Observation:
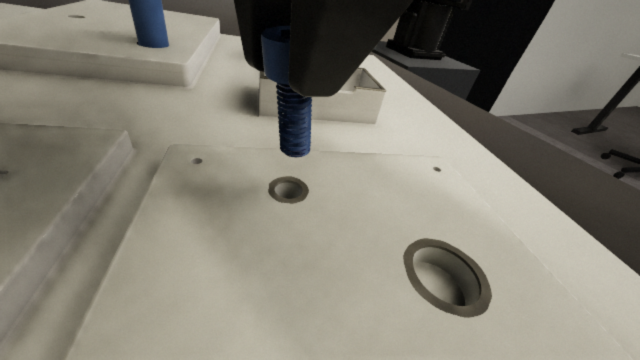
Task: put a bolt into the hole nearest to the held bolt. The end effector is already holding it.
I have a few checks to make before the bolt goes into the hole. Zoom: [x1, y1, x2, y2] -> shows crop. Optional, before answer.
[220, 80, 410, 270]
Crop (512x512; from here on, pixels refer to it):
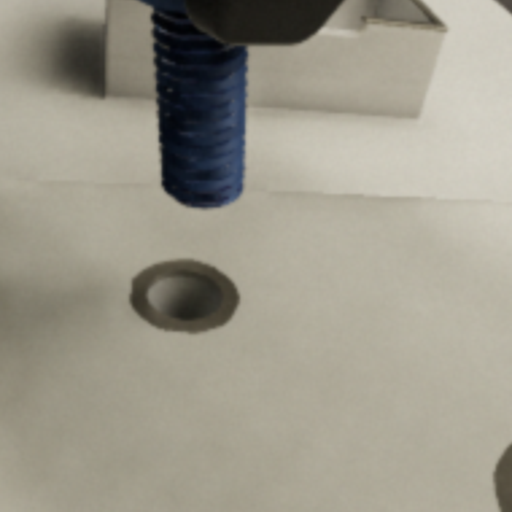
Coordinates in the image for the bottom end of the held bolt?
[203, 185]
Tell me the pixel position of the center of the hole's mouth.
[185, 294]
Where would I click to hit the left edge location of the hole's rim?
[146, 289]
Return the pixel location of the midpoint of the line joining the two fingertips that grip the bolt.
[206, 9]
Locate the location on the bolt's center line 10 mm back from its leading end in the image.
[201, 96]
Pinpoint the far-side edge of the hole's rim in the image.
[188, 270]
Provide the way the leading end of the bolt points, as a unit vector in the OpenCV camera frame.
[-0.05, 0.73, 0.68]
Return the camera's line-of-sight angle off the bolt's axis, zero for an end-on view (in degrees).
54
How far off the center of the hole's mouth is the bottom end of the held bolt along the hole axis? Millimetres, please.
15.8 mm
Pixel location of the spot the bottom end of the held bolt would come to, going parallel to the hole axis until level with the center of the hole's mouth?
[188, 303]
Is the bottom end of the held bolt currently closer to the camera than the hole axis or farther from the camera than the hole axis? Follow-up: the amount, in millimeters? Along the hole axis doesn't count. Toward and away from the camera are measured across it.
1.6 mm closer
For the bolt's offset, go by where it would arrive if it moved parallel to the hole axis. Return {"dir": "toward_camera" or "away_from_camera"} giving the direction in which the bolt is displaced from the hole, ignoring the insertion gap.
{"dir": "toward_camera"}
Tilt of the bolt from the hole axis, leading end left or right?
Right
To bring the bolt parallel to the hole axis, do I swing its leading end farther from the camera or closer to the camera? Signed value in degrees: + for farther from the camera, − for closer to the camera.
-5
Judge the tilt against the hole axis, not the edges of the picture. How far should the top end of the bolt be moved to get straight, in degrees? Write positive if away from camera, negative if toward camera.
+5°
